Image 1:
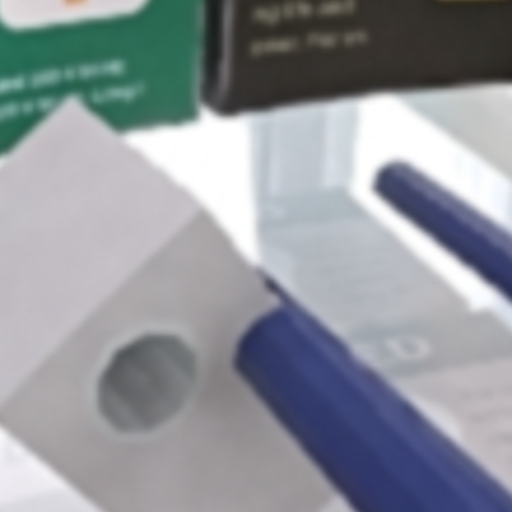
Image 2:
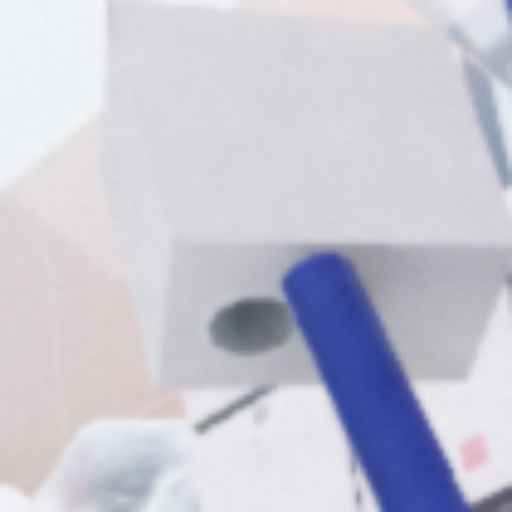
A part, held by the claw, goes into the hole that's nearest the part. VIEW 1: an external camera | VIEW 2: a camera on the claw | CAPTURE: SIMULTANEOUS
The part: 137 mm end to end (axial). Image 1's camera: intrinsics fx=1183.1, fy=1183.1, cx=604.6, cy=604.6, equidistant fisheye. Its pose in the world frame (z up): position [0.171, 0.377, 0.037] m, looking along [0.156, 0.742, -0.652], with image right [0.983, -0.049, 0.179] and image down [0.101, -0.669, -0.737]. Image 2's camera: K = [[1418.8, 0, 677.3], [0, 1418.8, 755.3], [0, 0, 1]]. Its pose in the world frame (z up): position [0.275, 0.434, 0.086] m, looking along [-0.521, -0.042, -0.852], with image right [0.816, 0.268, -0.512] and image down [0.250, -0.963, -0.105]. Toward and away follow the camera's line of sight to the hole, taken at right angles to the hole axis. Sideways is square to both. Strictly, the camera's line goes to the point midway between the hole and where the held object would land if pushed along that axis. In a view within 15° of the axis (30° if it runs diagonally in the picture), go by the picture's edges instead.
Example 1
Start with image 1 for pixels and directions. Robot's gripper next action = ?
Swing the part's tail end 3.8° toward the top of the picture and 9.2° toward the viewer, pivoting on its leading end. Shift the part 10 mm toward the bottom of the picture and 5 mm toward the viewer. Then push it straight in.
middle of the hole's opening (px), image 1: [147, 383]
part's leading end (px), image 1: [272, 344]
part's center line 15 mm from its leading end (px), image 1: [370, 452]
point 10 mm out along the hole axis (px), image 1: [200, 442]
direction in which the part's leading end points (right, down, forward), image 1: [-0.65, -0.68, 0.33]
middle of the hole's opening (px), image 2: [252, 326]
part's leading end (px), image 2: [316, 278]
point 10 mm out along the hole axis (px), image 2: [274, 403]
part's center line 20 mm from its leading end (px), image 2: [393, 442]
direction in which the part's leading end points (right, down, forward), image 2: [-0.43, -0.89, 0.17]
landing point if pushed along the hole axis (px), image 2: [312, 262]
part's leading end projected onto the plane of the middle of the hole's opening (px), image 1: [261, 334]
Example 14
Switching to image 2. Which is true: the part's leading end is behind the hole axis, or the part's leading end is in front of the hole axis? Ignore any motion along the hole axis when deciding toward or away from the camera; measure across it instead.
in front
